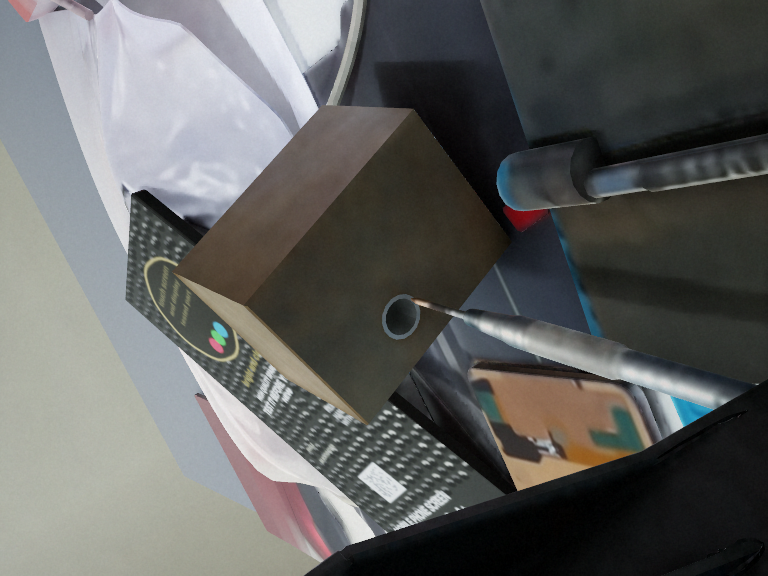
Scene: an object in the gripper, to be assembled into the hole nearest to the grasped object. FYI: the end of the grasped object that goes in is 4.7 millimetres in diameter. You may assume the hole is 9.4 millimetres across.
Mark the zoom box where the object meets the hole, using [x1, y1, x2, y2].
[370, 230, 490, 350]
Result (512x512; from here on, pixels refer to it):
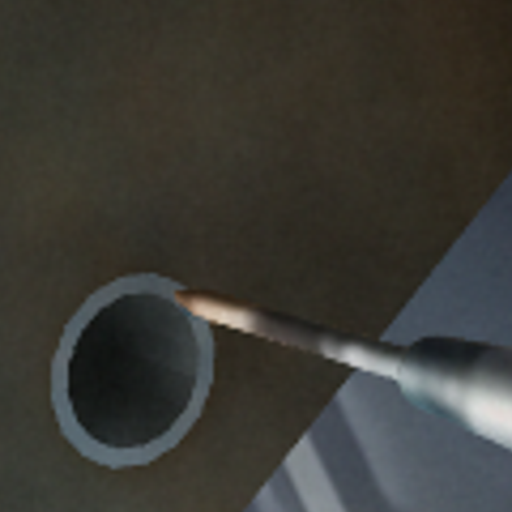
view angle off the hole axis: 37.2 deg
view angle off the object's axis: 34.4 deg
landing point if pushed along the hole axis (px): x=157, y=288
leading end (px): x=176, y=294
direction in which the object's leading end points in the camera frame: [-0.52, -0.15, 0.84]
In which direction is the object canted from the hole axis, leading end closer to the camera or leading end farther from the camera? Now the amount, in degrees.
3.0 deg farther
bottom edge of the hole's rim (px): x=106, y=446
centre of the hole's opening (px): x=134, y=370
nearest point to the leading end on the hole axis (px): x=153, y=378
